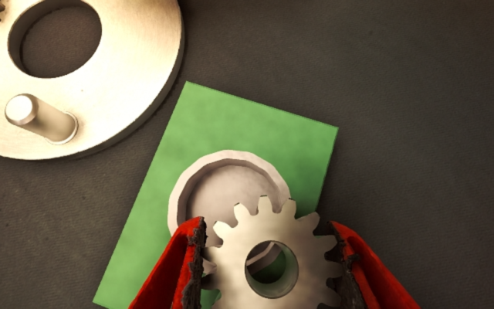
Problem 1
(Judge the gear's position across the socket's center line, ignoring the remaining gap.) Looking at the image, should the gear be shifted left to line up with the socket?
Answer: Yes

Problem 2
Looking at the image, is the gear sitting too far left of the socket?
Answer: No

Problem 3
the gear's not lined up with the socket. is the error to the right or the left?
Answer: to the right

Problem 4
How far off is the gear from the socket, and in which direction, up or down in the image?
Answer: 18.8 mm down

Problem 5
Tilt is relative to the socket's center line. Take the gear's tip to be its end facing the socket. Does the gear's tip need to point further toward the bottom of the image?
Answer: No

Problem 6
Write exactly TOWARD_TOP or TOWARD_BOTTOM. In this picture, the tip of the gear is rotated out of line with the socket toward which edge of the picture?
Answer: TOWARD_BOTTOM
